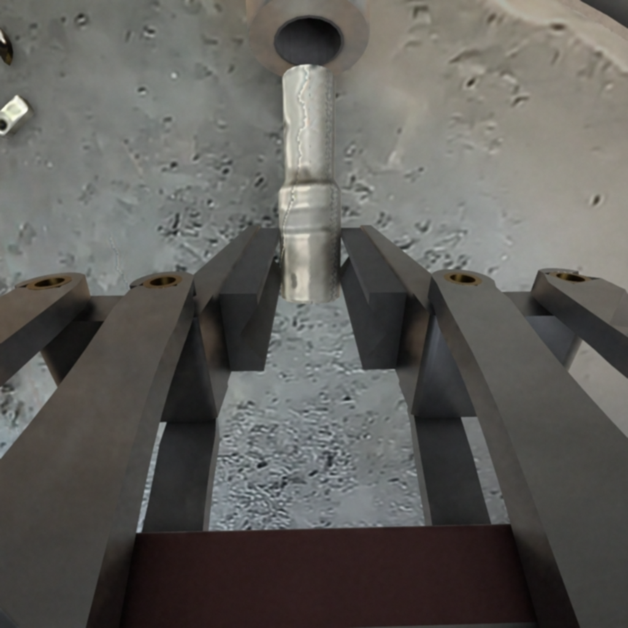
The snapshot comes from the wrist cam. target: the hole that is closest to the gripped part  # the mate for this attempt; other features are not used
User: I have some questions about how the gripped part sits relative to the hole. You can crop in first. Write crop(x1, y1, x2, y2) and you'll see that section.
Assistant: crop(90, 0, 430, 340)
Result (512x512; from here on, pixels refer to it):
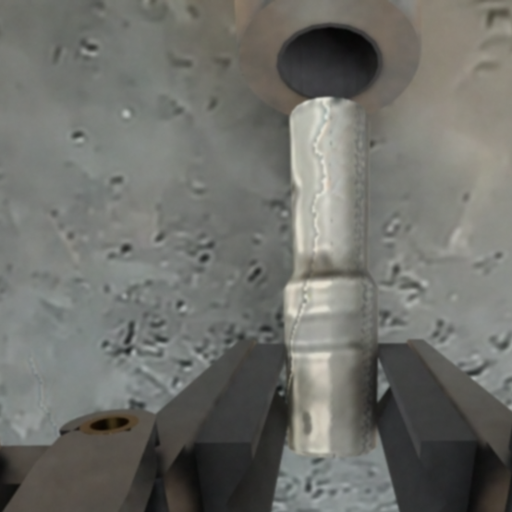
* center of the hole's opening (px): [329, 66]
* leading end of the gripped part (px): [329, 117]
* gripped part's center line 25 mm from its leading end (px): [330, 240]
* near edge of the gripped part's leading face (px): [328, 95]
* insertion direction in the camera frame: [-0.03, -0.99, -0.12]
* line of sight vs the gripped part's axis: 67°
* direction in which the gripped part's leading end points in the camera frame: [-0.01, -0.97, -0.24]
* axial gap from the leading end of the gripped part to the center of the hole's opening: 8.7 mm
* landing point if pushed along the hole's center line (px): [328, 74]
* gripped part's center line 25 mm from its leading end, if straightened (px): [332, 235]
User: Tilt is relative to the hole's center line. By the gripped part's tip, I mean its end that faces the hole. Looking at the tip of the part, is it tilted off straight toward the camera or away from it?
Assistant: Toward
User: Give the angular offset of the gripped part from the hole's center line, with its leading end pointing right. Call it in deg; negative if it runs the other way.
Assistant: 1
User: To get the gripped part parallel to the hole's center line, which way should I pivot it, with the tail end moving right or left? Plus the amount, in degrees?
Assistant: 1° right
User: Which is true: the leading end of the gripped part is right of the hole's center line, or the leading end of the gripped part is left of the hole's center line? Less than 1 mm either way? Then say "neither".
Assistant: neither
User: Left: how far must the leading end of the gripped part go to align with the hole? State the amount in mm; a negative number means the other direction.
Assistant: -0.3
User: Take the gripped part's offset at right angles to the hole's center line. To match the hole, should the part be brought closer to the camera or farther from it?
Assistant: Closer
